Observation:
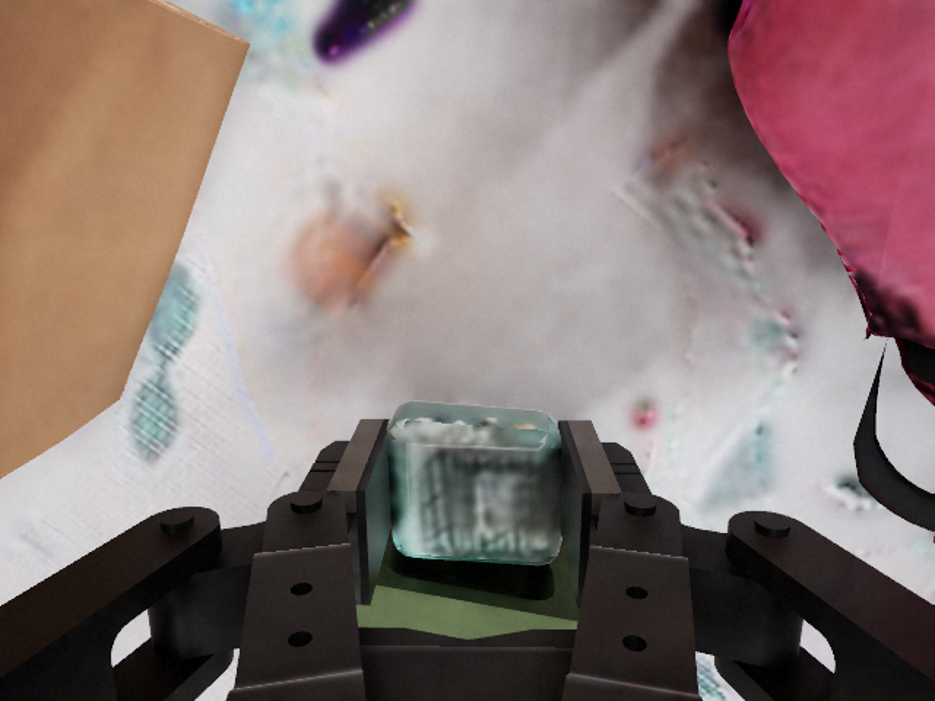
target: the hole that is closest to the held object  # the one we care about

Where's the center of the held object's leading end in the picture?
[475, 549]
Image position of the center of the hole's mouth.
[472, 565]
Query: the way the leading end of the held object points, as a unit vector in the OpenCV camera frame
[-0.06, 0.96, 0.26]
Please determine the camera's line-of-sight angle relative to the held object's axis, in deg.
59
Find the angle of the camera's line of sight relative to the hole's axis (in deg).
59
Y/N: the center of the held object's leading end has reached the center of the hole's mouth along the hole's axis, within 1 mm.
no
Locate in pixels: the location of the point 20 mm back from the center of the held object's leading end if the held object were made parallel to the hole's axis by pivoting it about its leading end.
[492, 465]
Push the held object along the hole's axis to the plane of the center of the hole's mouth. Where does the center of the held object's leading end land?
[470, 576]
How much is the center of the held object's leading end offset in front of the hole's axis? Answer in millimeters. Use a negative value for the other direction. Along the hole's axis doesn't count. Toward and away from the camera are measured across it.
+4.3
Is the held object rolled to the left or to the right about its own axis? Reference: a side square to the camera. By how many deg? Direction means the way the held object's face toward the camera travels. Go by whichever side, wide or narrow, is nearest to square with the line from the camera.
1 degree right
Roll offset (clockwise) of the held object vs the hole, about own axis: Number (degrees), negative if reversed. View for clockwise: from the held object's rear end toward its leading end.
-1
